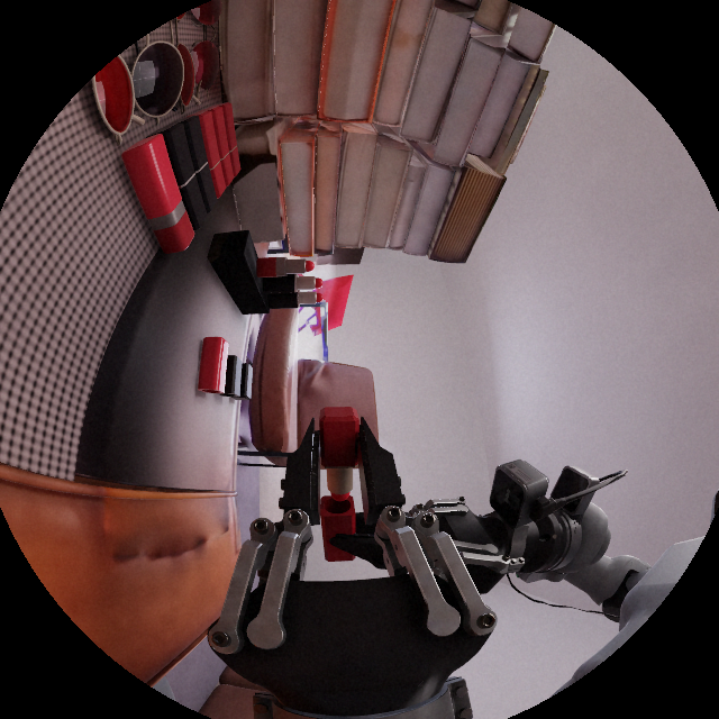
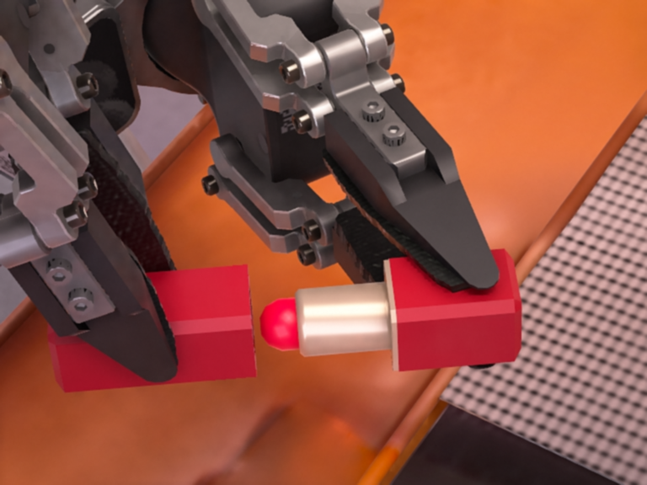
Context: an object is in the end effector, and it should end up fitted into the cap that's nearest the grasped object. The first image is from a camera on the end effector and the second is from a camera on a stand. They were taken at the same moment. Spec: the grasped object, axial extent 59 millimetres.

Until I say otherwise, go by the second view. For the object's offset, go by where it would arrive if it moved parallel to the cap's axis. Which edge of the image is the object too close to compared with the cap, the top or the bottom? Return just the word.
bottom

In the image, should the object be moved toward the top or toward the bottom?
Top

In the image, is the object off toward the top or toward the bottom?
Bottom

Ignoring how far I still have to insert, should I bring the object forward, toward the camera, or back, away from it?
I should bring it back.

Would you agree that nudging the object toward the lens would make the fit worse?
Yes
